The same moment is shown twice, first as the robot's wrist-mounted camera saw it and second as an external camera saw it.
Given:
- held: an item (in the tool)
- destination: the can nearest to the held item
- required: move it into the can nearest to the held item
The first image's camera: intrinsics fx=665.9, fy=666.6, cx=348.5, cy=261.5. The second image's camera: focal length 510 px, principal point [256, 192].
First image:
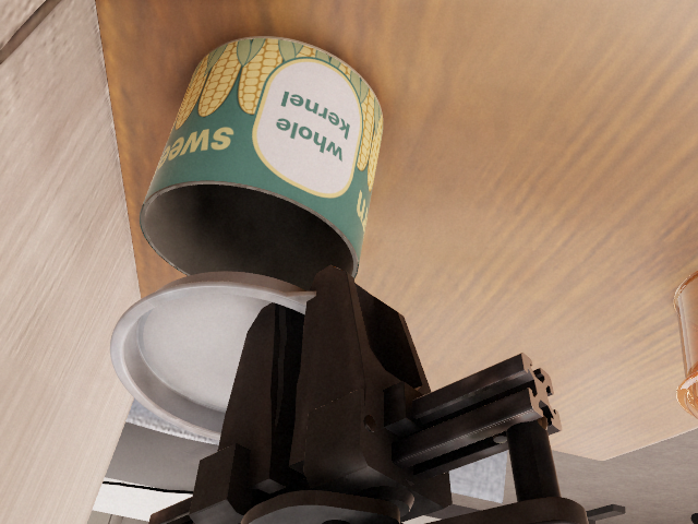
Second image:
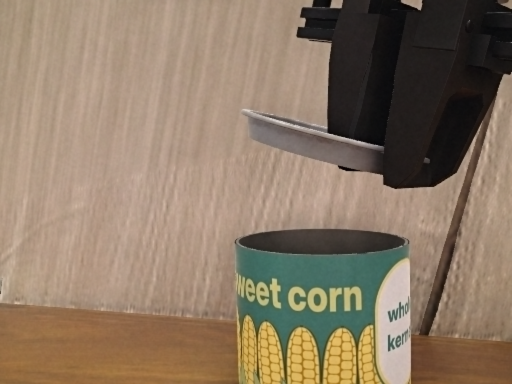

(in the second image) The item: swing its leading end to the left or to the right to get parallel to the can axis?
Right
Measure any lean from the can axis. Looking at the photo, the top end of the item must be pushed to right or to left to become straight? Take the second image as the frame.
left
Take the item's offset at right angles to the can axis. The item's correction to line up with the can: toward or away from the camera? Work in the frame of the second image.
Away
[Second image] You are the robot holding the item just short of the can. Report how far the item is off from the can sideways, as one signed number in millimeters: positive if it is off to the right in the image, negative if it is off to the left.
+3.2 mm
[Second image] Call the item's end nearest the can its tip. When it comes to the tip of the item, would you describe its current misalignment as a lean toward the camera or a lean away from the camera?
Away
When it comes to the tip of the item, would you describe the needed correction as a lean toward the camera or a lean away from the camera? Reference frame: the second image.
Toward
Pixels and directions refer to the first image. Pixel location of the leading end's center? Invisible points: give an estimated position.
[247, 350]
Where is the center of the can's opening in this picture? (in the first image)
[249, 249]
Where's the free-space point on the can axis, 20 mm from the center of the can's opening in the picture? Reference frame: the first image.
[232, 310]
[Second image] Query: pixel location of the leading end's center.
[326, 154]
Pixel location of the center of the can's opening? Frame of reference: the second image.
[320, 240]
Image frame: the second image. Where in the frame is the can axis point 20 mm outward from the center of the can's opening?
[318, 187]
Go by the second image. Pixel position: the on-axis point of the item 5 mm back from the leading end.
[330, 141]
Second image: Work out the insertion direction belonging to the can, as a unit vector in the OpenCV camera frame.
[0.03, 1.00, 0.06]
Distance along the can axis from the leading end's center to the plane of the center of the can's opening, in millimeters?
32.2 mm
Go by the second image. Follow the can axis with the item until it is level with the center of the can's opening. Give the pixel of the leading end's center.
[328, 243]
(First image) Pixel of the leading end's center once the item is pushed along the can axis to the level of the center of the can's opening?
[273, 247]
